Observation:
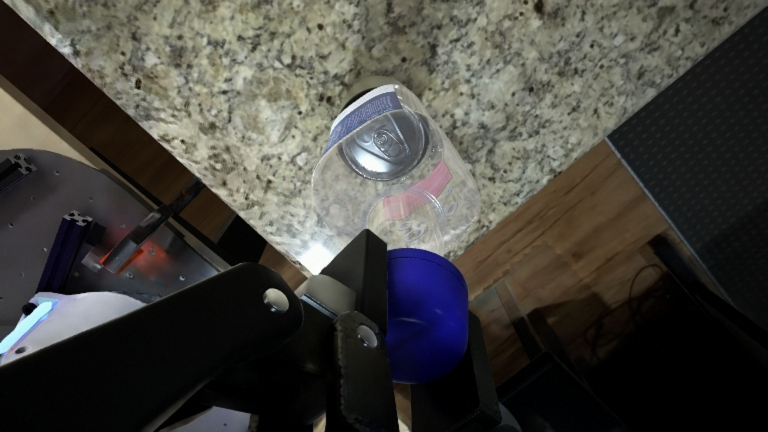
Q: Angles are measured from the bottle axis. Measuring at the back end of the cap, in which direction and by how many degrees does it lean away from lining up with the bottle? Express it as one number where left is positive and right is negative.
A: +10°
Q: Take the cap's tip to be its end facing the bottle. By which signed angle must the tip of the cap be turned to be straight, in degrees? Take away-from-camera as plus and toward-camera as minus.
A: +12°
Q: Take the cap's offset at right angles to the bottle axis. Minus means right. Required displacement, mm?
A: -1 mm
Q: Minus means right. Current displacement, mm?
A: 1 mm
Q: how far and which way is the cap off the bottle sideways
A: 1 mm left
